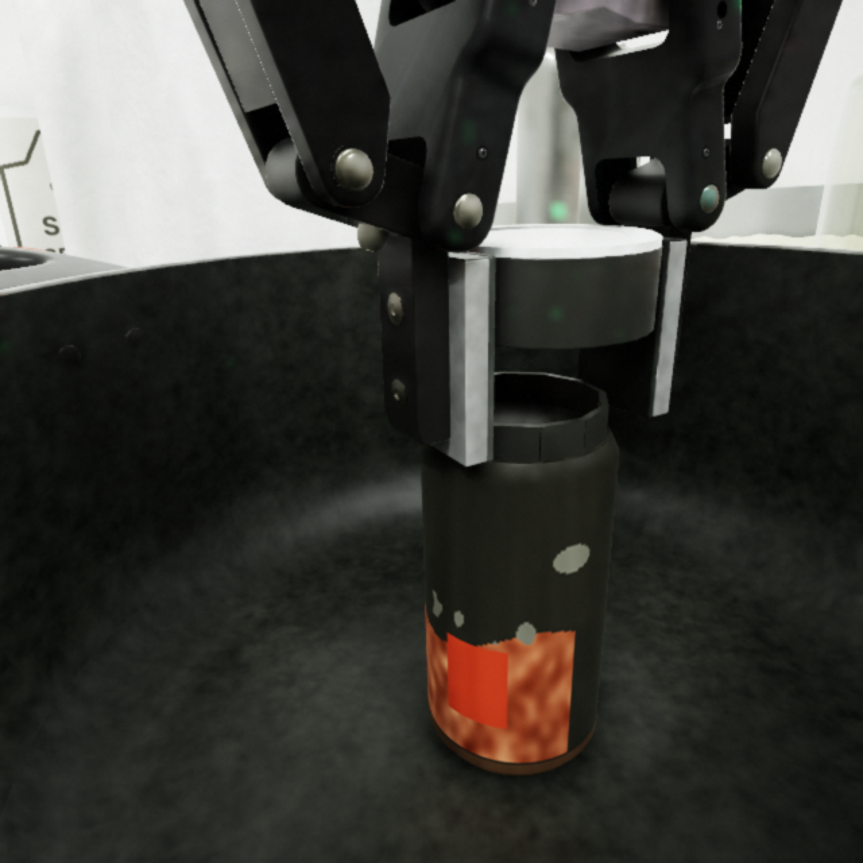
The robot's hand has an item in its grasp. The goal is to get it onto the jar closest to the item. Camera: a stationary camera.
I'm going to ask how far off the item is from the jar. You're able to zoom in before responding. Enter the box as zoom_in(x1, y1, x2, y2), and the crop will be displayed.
zoom_in(340, 160, 720, 540)
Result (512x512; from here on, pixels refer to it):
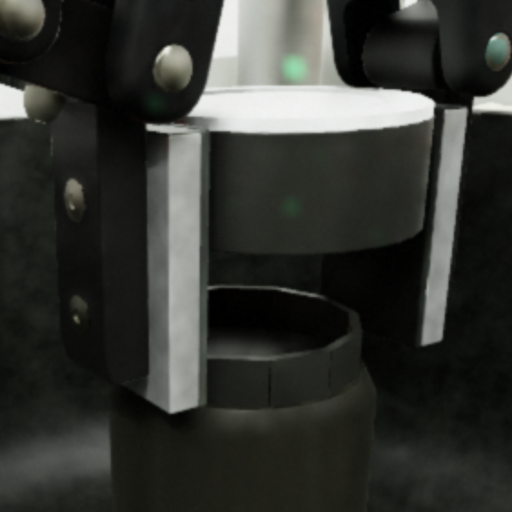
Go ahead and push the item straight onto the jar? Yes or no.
No. Shift the item 4.2 mm left and 1.1 mm to the near side. Then guide it straight on.
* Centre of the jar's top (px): (242,318)
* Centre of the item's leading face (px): (273,219)
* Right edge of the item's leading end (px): (421,221)
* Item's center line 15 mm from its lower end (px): (278,112)
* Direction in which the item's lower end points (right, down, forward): [0.02, 0.93, 0.37]
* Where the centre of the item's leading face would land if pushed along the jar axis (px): (270,316)
